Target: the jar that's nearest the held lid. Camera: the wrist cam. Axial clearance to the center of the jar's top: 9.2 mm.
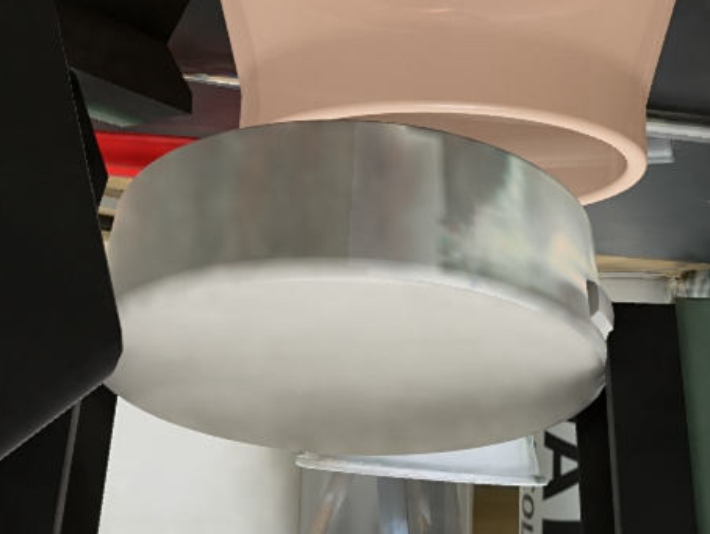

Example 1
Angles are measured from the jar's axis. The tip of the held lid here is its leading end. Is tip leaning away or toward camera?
away
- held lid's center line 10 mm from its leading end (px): (350, 319)
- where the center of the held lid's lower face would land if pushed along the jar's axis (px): (358, 167)
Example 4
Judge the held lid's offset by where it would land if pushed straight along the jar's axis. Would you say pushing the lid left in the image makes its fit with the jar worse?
Yes
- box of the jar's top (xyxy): [237, 107, 646, 218]
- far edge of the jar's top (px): (432, 218)
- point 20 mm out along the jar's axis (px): (436, 335)
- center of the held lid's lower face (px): (354, 241)
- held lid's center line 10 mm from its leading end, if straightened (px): (350, 325)
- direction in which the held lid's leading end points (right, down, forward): [0.03, -0.86, 0.51]
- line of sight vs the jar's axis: 74°
